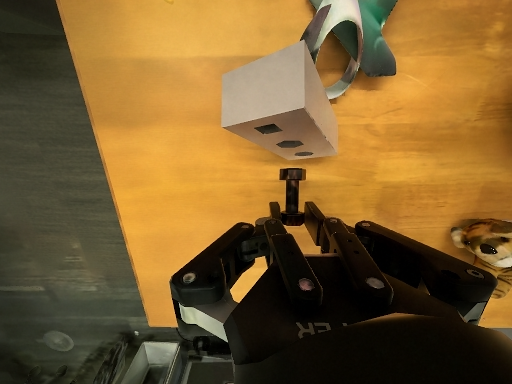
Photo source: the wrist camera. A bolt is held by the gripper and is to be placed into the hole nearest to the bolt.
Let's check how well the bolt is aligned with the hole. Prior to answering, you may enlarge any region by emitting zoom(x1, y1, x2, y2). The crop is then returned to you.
zoom(220, 120, 340, 240)
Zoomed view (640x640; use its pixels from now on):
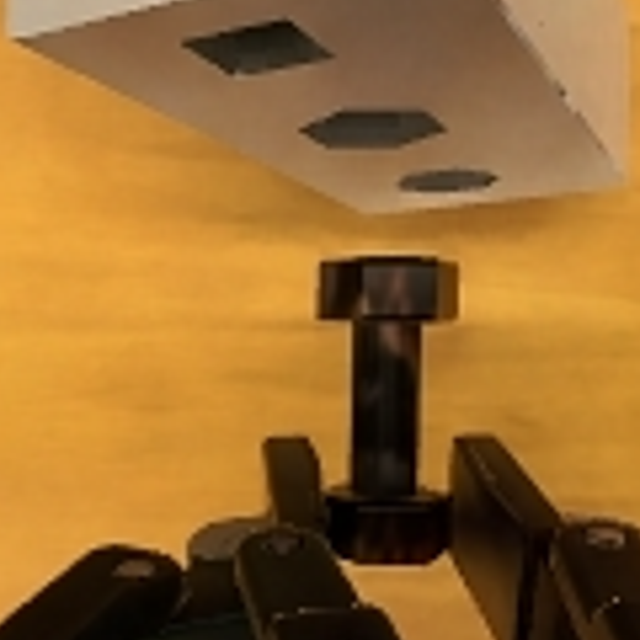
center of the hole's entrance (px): (372, 130)
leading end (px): (388, 257)
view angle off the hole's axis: 74 degrees
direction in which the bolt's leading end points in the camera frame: [0.01, -1.00, -0.08]
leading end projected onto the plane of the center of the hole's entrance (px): (388, 142)

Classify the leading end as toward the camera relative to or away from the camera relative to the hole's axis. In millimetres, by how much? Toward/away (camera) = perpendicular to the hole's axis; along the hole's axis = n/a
Can't tell exactly from this view: somewhere between 2.0 mm toward and 10.0 mm away. A closer look or another angle would help.

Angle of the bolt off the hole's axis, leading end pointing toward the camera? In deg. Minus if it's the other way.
6

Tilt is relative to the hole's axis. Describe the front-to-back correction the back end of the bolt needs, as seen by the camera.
Leaning toward the camera
